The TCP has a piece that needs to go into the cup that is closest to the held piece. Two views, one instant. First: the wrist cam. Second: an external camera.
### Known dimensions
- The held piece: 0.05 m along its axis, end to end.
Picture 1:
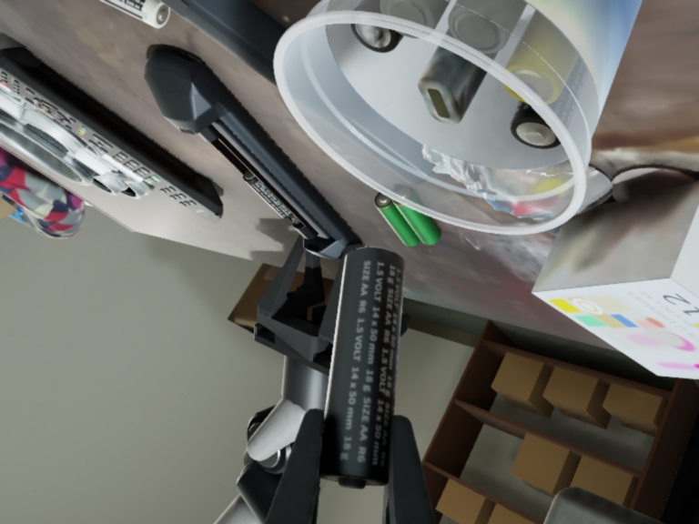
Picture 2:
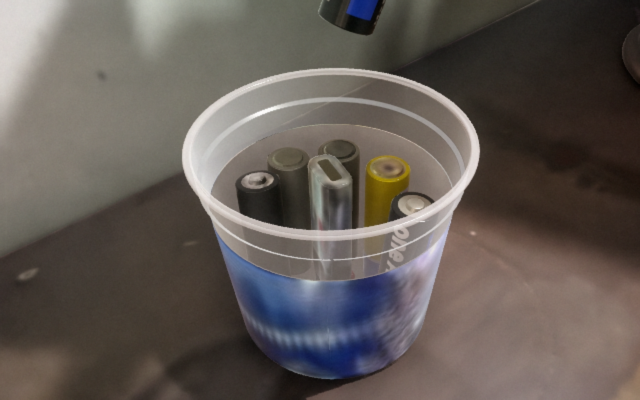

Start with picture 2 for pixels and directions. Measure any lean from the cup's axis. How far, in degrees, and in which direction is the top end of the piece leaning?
21° to the right
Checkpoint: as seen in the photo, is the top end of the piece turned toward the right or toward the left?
right
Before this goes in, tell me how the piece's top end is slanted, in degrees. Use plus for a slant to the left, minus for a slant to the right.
-21°
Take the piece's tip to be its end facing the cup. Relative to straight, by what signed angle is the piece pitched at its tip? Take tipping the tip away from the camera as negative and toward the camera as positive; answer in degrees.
+10°
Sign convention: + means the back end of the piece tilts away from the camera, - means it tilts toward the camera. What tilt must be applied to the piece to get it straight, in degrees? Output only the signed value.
-10
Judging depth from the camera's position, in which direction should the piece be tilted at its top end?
Toward the camera's position
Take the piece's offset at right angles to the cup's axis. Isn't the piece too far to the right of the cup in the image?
Yes
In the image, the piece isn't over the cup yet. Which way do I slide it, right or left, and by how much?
Left, 4.3 mm
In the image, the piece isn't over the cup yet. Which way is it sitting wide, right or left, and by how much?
Right, 4.3 mm
